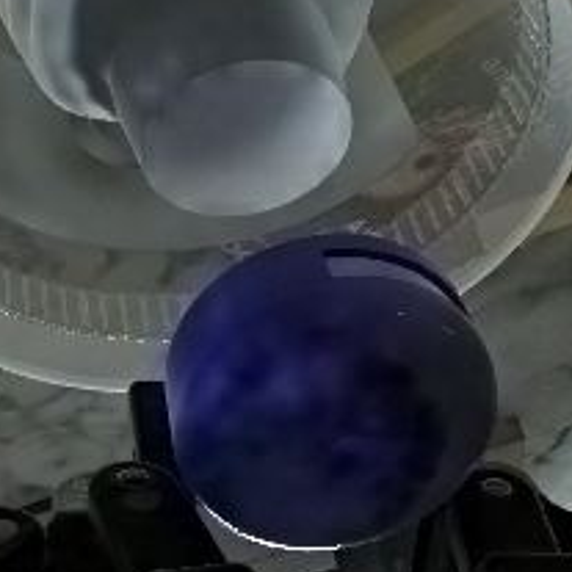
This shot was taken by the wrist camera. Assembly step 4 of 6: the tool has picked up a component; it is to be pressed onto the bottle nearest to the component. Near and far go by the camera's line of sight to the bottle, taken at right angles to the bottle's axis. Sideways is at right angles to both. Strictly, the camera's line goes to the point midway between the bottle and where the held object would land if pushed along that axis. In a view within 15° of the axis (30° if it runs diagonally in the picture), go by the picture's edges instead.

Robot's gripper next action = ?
Swing the component's tail end 19 degrees away from the camera, pivoting on its leading end. Shift the component 9.0 mm towards the camera. Then slide it straight on.
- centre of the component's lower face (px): [320, 367]
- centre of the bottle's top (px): [247, 144]
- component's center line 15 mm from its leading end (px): [345, 446]
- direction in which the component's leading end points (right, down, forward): [-0.01, -0.65, 0.76]
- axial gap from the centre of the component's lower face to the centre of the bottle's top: 32.4 mm
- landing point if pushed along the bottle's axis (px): [264, 183]
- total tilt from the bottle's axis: 19 degrees
